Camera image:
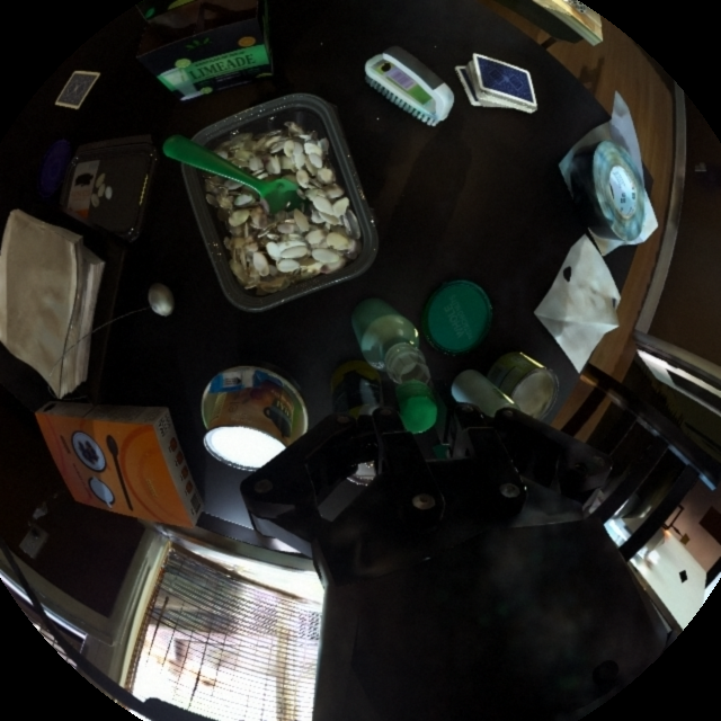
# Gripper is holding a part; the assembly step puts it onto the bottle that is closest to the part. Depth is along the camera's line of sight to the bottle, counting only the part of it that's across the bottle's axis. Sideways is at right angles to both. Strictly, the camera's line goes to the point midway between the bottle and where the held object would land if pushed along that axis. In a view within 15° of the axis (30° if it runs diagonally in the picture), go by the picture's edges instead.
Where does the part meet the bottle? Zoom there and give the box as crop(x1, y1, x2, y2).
crop(360, 340, 480, 460)
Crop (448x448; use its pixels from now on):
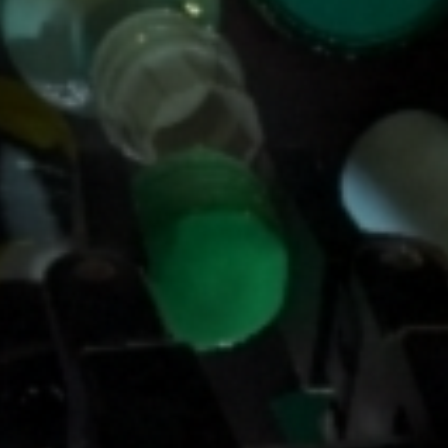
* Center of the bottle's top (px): (203,140)
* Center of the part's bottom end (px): (192,219)
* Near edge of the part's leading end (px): (154,160)
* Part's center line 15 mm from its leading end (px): (206,264)
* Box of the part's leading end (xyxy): [116, 149, 267, 286]
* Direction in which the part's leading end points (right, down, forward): [0.02, -0.32, 0.95]
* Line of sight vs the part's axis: 28°
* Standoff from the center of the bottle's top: 4.7 mm
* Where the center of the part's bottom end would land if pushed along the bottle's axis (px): (184,206)
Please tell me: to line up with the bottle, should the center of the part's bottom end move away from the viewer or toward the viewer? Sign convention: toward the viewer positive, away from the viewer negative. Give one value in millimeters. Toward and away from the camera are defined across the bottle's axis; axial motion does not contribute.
+8.5
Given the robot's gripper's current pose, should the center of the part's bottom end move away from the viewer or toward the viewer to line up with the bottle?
Toward
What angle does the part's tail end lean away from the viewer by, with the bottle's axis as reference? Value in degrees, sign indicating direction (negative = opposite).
-6
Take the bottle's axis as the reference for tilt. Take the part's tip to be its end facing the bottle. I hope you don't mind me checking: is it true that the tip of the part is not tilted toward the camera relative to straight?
Yes
